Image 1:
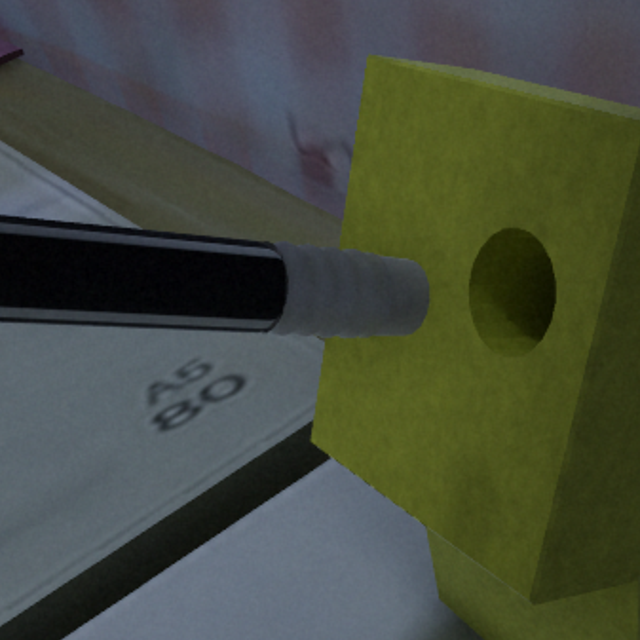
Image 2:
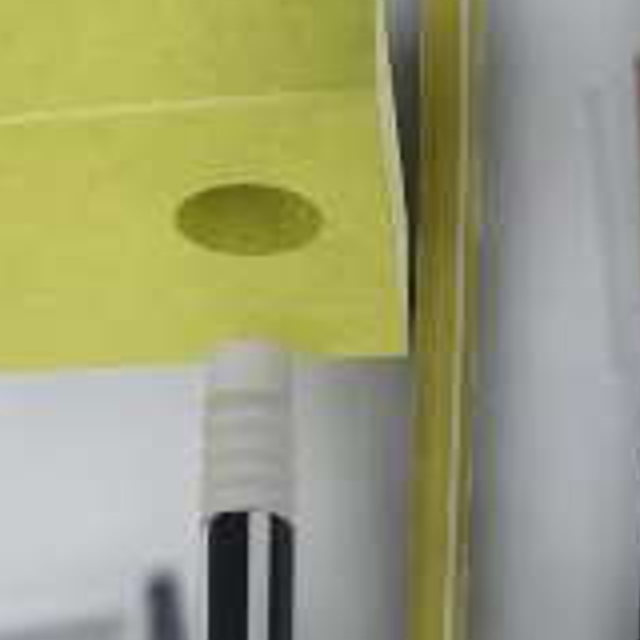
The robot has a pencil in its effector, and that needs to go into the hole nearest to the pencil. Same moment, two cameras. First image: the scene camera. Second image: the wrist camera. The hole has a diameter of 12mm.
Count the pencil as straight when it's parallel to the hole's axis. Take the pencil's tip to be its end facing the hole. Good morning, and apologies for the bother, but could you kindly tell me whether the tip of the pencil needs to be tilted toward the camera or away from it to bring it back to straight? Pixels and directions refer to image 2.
Toward

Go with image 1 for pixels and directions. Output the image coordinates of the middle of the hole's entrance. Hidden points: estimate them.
x=510, y=293

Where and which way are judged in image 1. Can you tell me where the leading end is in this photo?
x=410, y=298

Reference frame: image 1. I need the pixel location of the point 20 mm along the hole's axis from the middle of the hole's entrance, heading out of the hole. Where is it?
x=332, y=295

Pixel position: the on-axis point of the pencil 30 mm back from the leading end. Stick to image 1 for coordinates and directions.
x=84, y=274

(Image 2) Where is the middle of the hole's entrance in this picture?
x=249, y=221

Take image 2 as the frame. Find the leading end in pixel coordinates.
x=250, y=353

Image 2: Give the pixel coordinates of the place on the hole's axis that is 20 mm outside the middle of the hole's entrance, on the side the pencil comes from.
x=244, y=446

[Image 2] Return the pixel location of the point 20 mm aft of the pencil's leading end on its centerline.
x=246, y=588

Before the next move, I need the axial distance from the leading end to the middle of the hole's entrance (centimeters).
1.2 cm

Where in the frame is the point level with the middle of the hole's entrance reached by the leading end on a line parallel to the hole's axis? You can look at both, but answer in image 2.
x=253, y=222

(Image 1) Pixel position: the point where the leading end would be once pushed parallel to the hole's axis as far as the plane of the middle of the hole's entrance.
x=511, y=296
